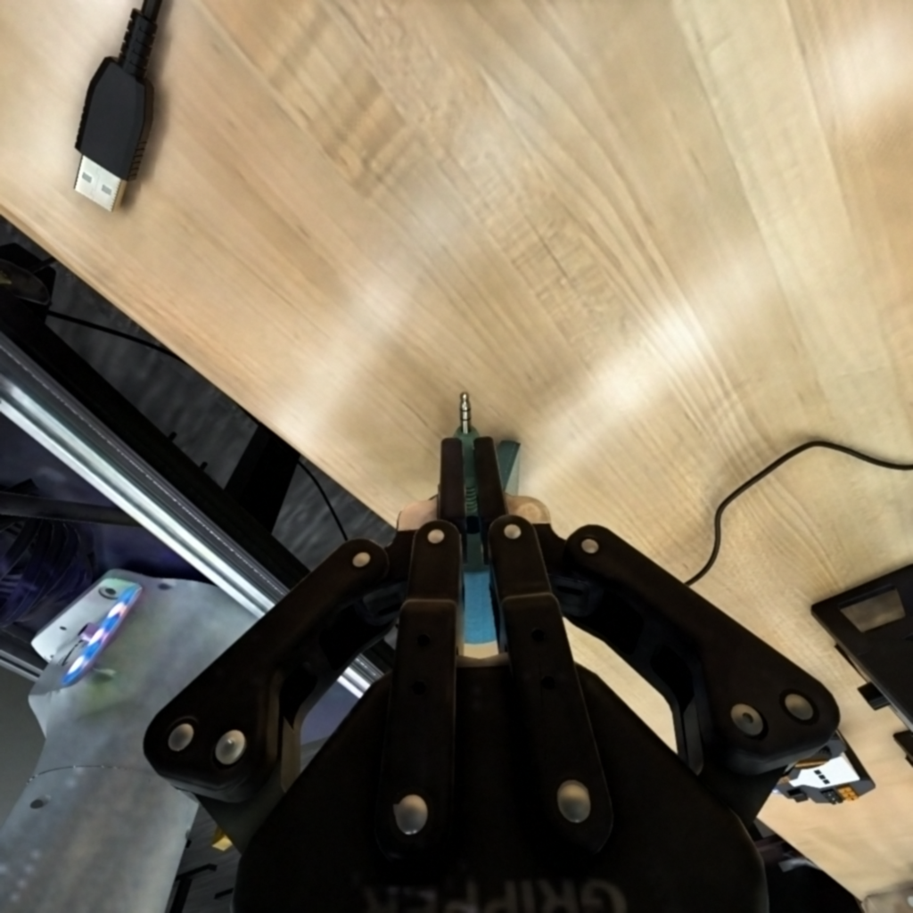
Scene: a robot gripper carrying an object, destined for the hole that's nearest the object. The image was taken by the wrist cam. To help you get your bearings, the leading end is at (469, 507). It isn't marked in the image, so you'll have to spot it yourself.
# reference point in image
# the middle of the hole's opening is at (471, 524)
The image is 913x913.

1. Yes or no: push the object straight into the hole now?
No. Swing the object's back end 5° further from the camera, pivoting on its leading end. Then slide it straight in.
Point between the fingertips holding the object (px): (467, 456)
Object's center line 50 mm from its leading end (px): (464, 394)
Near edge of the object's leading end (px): (470, 513)
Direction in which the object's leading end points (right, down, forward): [0.05, 0.75, 0.66]
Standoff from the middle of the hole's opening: 8.6 mm
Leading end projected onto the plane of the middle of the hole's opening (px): (470, 524)
